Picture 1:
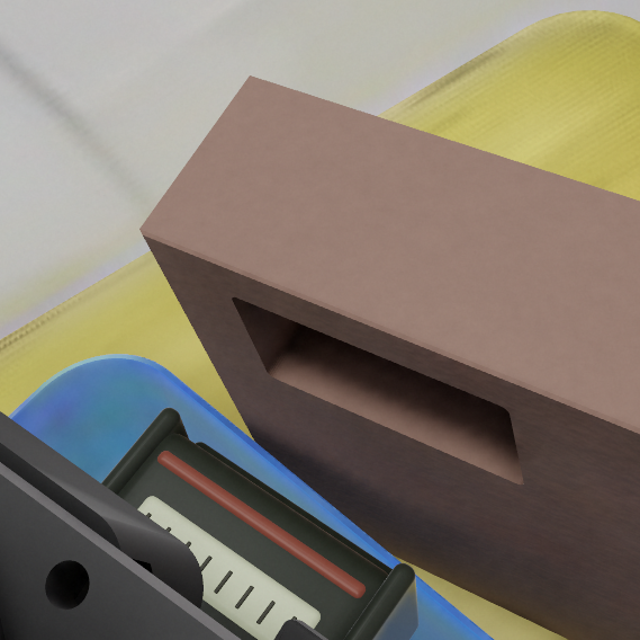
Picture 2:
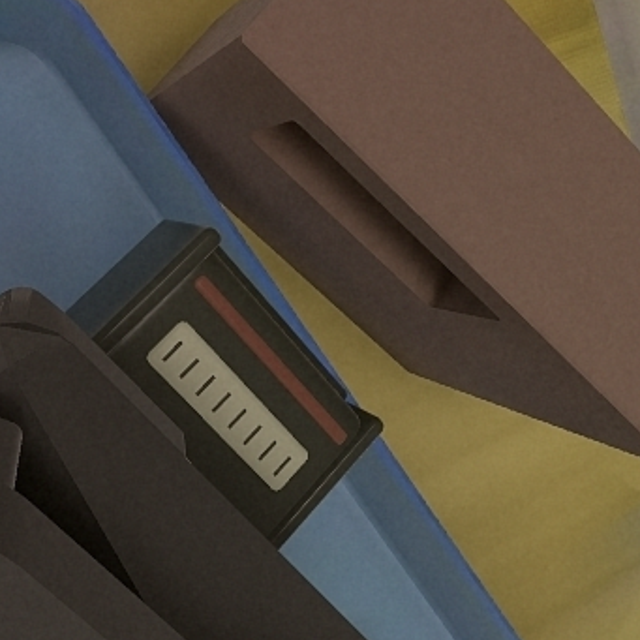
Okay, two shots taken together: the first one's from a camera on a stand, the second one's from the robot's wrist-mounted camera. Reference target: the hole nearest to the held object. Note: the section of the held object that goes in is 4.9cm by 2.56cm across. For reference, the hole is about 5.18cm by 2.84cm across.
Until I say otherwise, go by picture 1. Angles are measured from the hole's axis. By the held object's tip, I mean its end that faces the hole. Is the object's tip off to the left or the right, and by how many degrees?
The right, 6°
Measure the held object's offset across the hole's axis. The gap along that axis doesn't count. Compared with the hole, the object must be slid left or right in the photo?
Right
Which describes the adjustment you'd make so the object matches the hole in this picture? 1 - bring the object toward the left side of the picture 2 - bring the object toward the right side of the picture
2
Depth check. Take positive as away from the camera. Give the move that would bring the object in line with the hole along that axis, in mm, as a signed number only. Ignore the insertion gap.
-2
